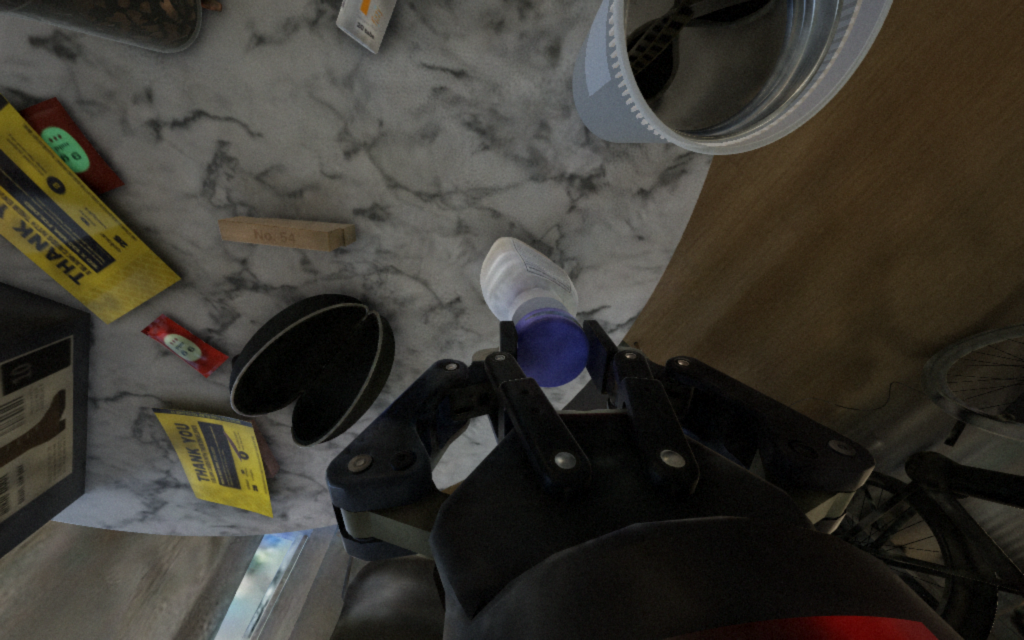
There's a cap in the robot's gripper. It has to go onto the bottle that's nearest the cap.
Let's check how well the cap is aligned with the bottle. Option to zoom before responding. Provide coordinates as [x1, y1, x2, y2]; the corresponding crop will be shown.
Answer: [490, 240, 630, 380]
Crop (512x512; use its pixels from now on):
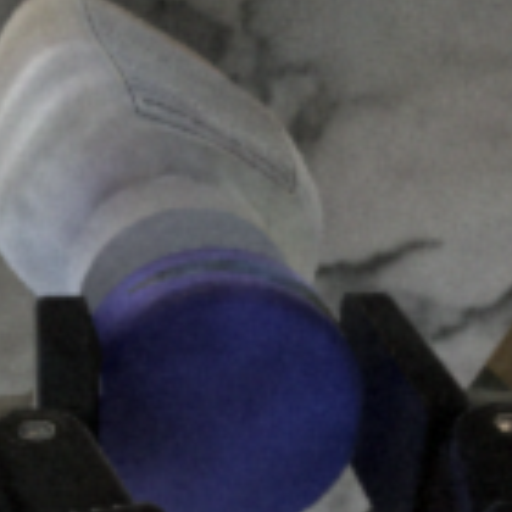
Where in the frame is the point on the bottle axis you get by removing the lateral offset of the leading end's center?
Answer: (206, 363)
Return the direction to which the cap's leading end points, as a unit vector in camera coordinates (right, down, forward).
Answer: [-0.06, -0.41, 0.91]
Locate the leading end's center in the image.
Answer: (208, 372)
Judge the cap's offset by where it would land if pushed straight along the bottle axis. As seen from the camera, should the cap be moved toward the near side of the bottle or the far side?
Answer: near
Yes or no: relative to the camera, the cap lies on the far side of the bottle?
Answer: Yes
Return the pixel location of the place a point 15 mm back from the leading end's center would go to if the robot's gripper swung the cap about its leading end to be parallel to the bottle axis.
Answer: (227, 425)
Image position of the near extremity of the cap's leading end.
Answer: (166, 253)
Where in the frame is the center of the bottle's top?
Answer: (187, 310)
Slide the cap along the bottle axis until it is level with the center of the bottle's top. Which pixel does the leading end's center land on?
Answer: (189, 319)
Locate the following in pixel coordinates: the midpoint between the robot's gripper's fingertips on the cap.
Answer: (207, 351)
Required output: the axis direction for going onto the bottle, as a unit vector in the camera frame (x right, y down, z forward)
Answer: [-0.07, -0.41, 0.91]
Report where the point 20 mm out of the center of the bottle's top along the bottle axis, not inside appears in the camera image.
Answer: (208, 369)
